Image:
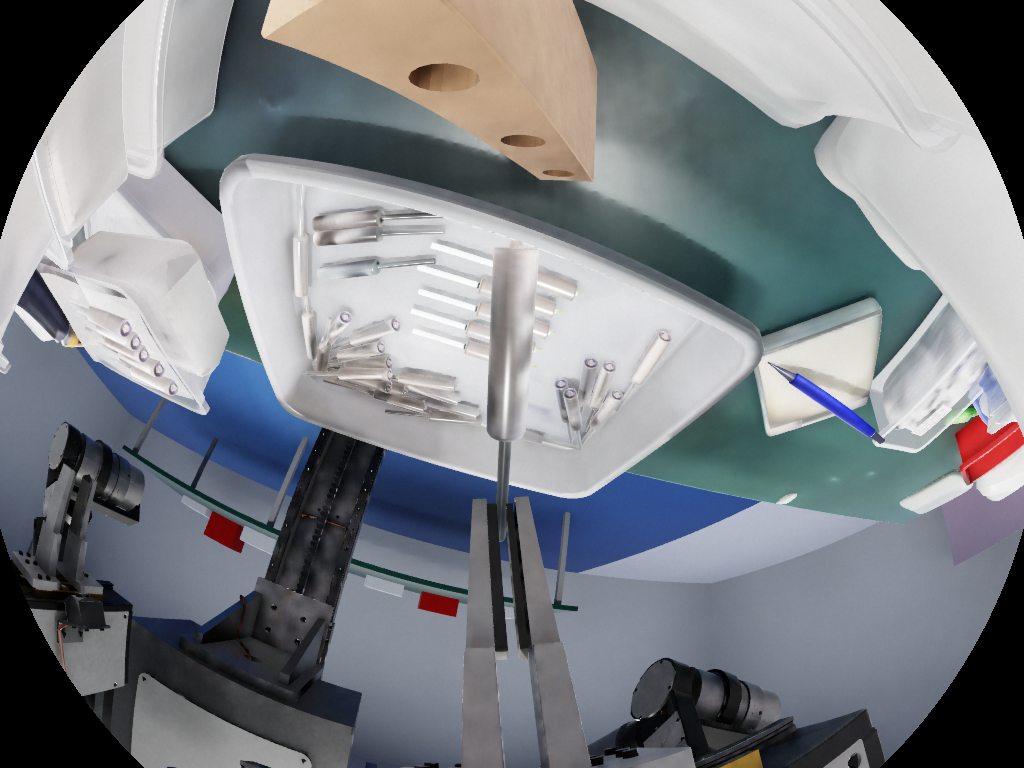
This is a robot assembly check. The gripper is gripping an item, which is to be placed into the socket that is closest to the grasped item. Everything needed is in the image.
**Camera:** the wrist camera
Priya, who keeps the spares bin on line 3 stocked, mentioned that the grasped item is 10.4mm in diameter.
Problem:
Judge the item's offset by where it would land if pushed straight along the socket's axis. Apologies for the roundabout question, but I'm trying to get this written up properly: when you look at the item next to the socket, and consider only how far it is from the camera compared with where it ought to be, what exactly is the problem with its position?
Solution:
It's too close to the camera
